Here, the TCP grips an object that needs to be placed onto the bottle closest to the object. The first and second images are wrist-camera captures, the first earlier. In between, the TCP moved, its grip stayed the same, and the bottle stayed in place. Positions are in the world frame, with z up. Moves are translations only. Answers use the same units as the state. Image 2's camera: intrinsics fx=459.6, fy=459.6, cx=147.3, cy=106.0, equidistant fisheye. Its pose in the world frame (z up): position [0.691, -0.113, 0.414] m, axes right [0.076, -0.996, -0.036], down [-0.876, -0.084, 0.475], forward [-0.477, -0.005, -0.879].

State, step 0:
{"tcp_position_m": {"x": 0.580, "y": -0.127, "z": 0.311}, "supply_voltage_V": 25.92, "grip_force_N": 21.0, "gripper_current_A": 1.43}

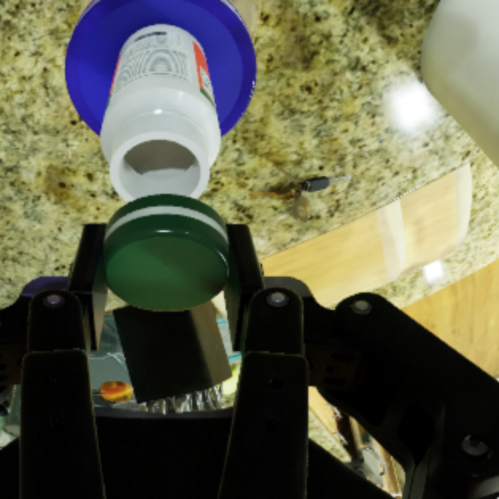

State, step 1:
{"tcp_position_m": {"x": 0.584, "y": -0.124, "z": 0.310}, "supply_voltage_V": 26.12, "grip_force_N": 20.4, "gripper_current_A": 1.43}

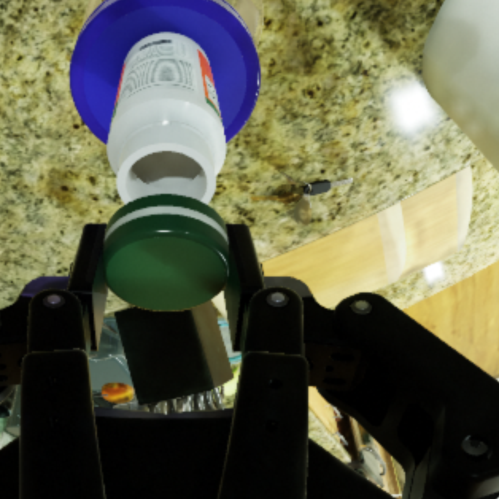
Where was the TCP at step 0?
{"x": 0.580, "y": -0.127, "z": 0.311}
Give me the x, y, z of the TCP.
{"x": 0.584, "y": -0.124, "z": 0.310}
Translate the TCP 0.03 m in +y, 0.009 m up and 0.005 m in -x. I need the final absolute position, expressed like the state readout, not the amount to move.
{"x": 0.579, "y": -0.094, "z": 0.319}
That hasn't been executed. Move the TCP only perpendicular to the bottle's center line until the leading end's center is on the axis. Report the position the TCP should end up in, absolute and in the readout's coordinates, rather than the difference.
{"x": 0.579, "y": -0.124, "z": 0.310}
